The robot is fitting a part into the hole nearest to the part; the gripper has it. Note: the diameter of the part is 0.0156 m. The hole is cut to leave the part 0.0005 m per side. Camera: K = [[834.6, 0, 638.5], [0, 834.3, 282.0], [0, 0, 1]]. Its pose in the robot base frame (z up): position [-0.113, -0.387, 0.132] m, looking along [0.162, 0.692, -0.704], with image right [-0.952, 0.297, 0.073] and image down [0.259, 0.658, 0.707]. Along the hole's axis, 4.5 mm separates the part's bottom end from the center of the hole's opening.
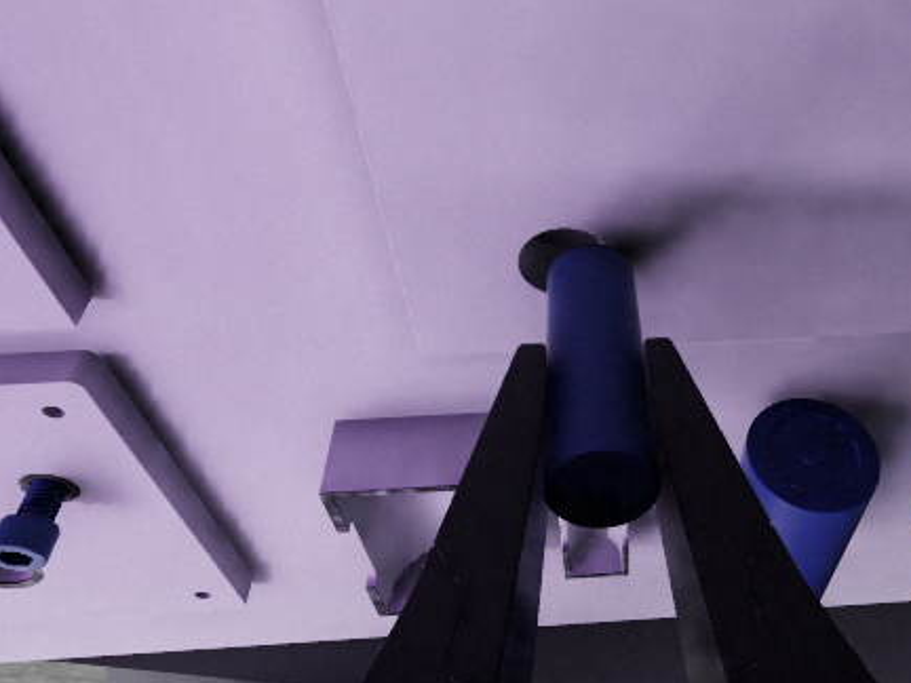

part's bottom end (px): (591, 277)
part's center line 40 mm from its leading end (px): (599, 442)
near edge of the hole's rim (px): (563, 228)
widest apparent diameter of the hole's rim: 91 px
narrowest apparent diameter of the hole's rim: 66 px
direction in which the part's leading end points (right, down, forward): [-0.08, -0.59, 0.80]
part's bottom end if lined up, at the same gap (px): (565, 280)
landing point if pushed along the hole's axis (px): (590, 260)

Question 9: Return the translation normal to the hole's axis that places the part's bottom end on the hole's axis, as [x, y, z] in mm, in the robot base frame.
[4.6, -1.0, 0.0]

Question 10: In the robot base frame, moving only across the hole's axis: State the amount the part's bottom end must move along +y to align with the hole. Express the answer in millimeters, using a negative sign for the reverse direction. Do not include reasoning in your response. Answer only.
-1

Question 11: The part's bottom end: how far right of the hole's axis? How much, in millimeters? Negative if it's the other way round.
5

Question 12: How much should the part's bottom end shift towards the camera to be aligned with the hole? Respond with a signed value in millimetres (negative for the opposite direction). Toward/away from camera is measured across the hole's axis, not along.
-1

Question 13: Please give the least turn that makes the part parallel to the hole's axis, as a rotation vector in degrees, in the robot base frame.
[-8, 3, 0]

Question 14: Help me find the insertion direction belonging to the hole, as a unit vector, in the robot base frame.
[0.00, 0.00, -1.00]

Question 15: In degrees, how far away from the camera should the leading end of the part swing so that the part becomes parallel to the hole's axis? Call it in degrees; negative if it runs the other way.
-9
